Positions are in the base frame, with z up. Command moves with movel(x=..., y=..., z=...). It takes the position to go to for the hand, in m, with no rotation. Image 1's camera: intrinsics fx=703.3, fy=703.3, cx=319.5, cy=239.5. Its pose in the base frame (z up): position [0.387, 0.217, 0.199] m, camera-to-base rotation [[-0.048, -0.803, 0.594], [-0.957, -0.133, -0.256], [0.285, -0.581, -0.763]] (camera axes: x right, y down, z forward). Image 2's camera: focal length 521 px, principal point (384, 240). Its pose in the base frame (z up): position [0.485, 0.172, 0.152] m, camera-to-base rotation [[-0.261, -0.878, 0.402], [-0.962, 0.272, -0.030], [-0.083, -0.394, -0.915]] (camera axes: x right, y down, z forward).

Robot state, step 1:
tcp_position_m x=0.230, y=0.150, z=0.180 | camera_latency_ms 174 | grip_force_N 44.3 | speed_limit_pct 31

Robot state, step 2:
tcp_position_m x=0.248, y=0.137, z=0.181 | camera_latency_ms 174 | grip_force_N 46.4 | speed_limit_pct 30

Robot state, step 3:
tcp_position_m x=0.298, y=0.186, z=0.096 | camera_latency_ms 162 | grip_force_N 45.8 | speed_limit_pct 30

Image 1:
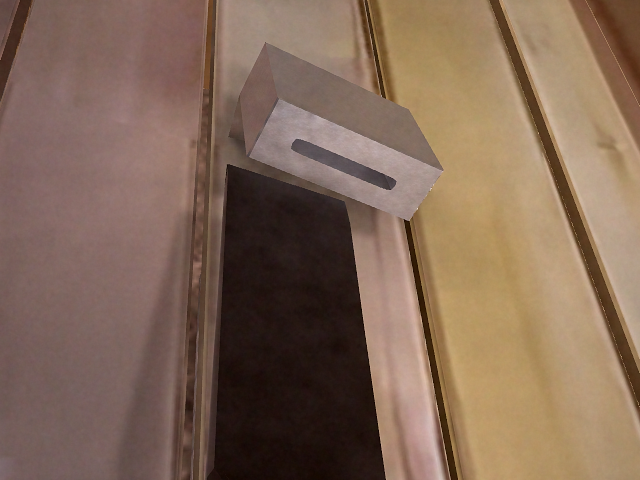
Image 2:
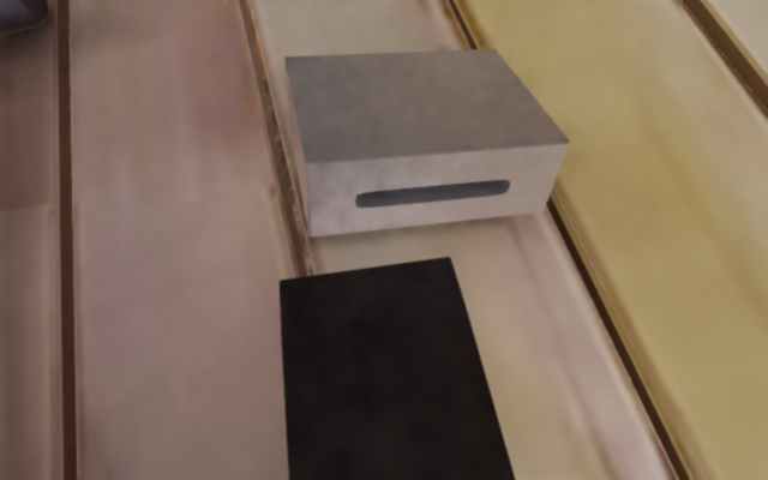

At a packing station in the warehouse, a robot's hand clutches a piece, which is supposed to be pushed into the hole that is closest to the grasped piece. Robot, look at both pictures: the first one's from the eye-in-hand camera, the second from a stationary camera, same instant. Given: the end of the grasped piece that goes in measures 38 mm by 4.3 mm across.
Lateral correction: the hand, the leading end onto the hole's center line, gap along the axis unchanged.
movel(x=0.299, y=0.165, z=0.098)
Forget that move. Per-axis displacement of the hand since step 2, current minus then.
x=0.050, y=0.049, z=-0.085
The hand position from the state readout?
x=0.298, y=0.186, z=0.096
